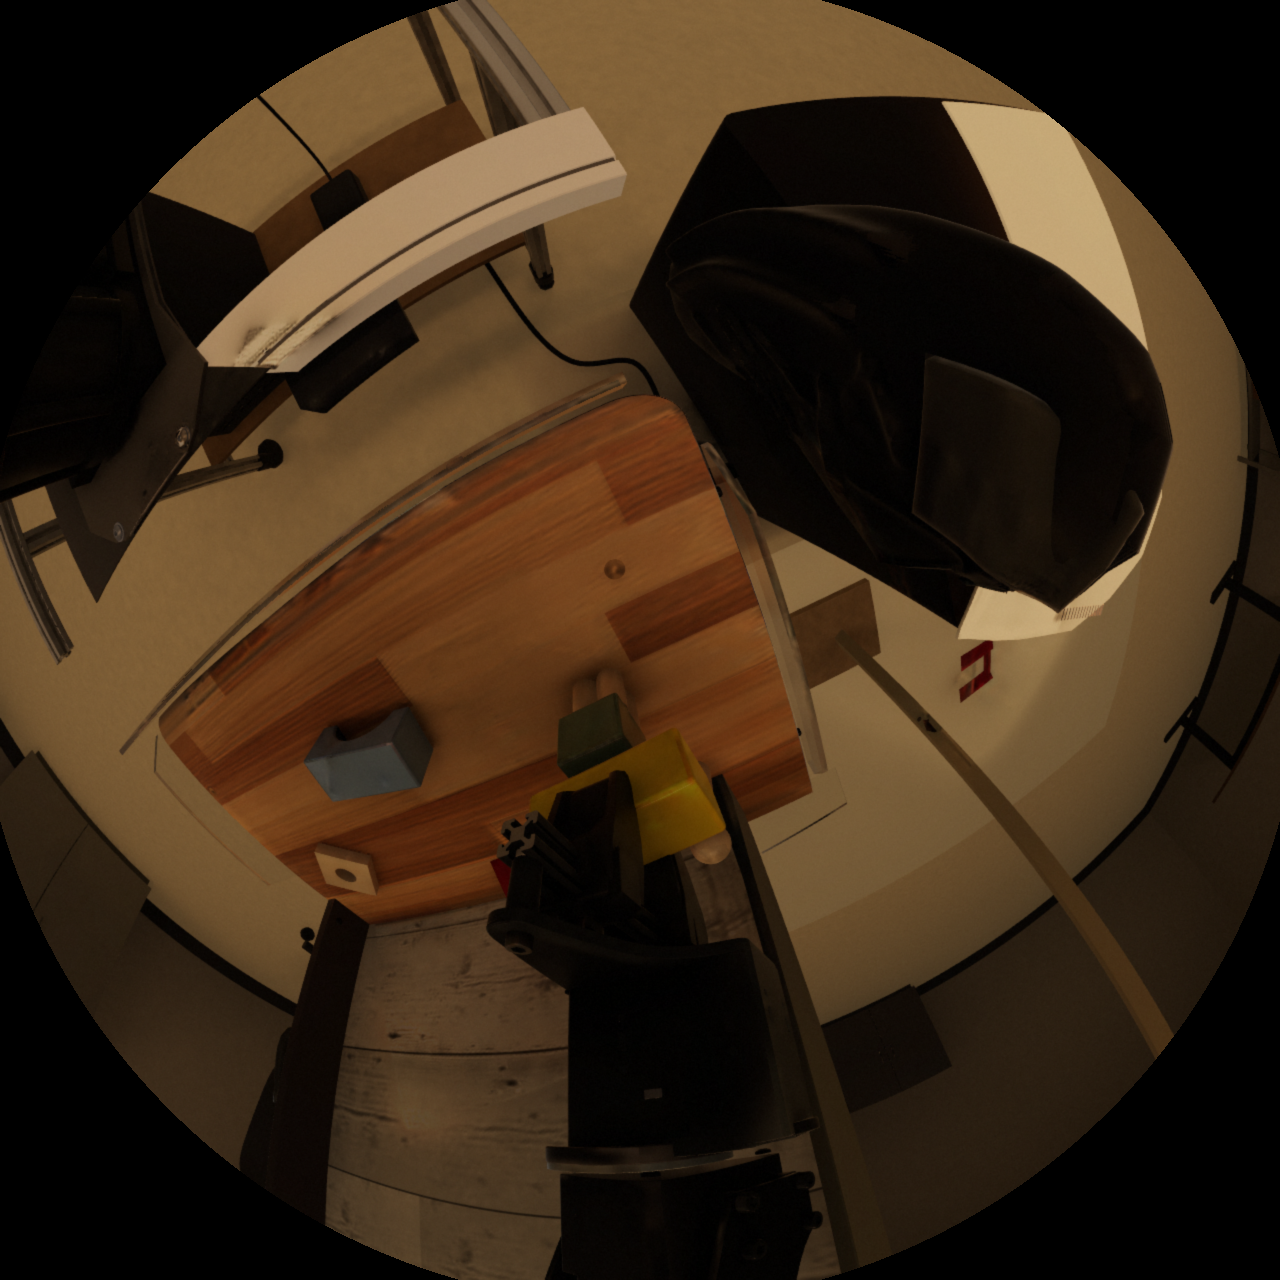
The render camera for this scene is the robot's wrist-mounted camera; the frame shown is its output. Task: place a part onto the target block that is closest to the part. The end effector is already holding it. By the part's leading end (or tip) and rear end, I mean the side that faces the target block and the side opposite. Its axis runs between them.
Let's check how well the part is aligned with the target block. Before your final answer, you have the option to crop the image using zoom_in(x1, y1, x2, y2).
zoom_in(500, 590, 800, 890)
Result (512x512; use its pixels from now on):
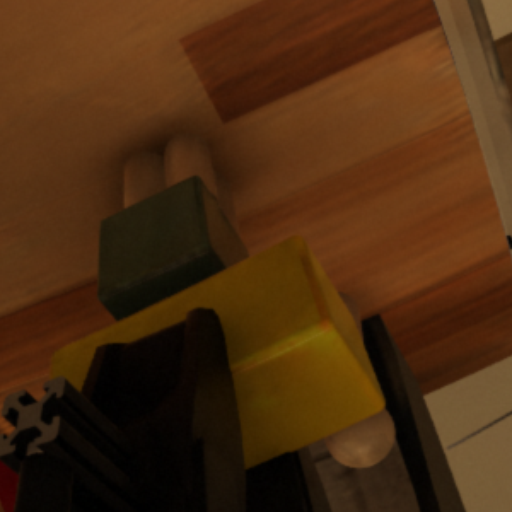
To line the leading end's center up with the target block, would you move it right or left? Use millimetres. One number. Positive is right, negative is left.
-4
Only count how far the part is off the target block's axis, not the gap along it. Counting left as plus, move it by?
4 mm
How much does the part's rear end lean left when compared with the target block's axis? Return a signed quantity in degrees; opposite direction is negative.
-0.6
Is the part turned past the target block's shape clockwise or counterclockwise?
counterclockwise
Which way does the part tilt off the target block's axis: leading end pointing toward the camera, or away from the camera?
Away
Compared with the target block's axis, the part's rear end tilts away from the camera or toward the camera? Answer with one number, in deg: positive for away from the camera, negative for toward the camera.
-2.7
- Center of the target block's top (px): x=183, y=315
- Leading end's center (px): x=202, y=336
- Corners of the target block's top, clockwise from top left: x=93, y=297, x=210, y=245, x=267, y=329, x=159, y=374
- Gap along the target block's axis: 8 mm
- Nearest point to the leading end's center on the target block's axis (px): x=185, y=338
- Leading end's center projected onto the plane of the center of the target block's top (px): x=199, y=312
